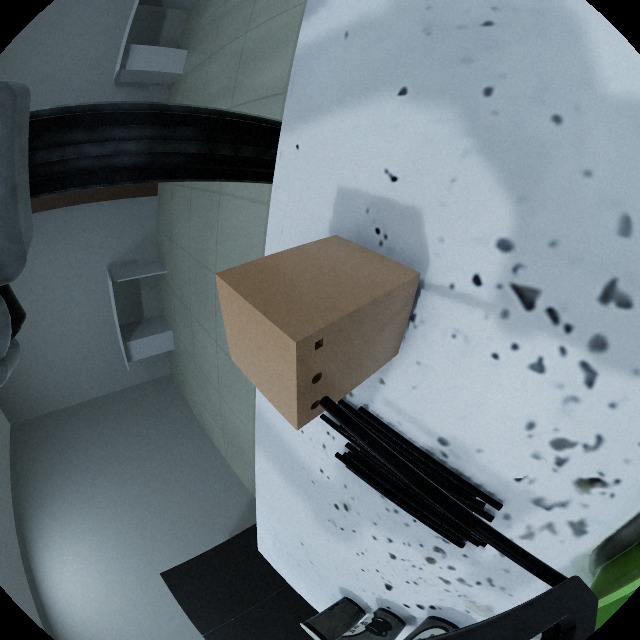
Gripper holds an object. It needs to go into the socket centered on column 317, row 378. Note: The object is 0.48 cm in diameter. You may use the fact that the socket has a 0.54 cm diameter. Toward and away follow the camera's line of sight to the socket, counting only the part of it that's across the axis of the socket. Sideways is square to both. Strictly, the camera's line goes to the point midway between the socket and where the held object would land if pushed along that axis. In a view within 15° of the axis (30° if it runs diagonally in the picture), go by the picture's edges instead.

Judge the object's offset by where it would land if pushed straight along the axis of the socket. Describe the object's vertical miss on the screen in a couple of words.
Too far down
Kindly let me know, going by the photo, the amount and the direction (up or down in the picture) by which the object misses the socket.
Down, 4.8 mm
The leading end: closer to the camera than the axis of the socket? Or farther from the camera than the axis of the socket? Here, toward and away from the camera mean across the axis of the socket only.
Farther
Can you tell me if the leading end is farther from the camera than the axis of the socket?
Yes
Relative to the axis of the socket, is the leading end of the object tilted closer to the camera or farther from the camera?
Farther
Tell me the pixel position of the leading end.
[323, 400]
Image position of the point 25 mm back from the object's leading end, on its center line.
[369, 440]
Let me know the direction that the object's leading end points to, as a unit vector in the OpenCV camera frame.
[-0.62, -0.40, 0.68]
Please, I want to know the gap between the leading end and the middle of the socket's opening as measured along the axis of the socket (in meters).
0.0063
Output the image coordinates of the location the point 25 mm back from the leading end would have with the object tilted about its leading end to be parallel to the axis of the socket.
[372, 442]
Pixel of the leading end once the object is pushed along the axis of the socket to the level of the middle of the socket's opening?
[313, 391]
